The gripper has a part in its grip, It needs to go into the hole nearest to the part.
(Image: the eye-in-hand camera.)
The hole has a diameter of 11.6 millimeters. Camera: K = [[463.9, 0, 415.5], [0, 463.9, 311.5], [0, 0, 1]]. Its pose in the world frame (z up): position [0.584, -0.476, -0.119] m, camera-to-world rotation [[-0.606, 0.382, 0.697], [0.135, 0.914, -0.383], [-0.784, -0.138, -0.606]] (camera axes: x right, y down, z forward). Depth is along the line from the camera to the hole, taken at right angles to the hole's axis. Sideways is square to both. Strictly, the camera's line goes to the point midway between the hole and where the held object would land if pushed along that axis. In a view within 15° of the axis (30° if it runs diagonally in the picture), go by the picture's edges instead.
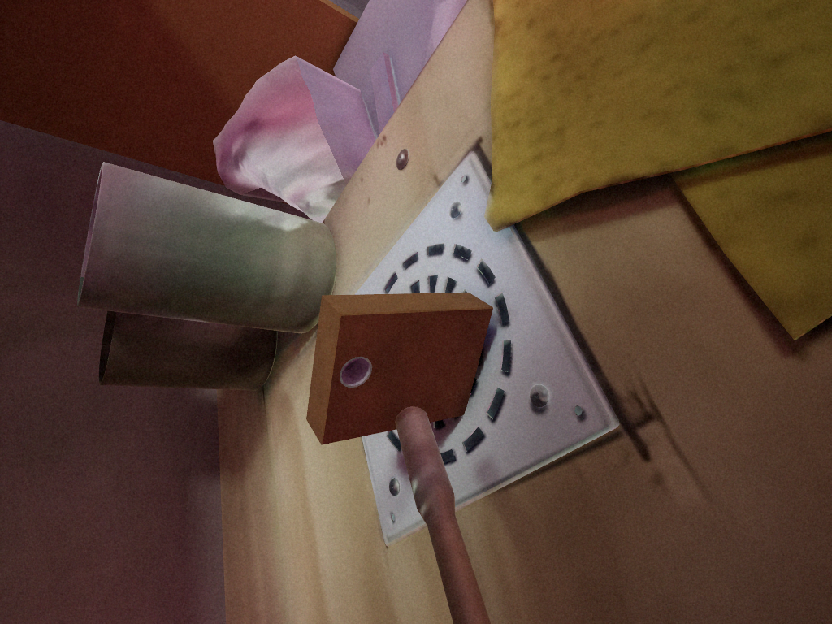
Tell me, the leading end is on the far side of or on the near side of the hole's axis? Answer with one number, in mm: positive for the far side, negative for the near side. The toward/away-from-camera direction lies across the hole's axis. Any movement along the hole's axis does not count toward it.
+6.4
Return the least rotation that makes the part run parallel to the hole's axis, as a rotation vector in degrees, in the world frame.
[-12, -11, 10]
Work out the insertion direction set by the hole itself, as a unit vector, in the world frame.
[0.69, -0.72, 0.00]
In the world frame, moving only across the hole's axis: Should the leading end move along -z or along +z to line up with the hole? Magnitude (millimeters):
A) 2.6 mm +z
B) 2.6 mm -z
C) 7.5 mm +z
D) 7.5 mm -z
C
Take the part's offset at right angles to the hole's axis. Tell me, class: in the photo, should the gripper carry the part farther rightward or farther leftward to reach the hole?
It should carry it farther leftward.
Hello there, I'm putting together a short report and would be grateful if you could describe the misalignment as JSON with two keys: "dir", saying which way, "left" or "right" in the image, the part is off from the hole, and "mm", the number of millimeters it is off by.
{"dir": "right", "mm": 4.0}
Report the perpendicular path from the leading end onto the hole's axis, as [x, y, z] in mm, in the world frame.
[-0.4, -0.4, 7.5]
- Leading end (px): [410, 417]
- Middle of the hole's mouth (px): [356, 372]
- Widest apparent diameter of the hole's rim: 32 px
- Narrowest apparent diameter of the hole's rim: 23 px
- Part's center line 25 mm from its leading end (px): [428, 476]
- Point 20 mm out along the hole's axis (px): [380, 401]
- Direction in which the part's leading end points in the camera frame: [-0.21, -0.50, 0.84]
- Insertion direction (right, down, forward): [-0.52, -0.40, 0.76]
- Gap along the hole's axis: 28.9 mm
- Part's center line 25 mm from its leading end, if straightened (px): [453, 465]
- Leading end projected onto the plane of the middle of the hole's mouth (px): [372, 374]
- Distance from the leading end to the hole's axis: 7.6 mm
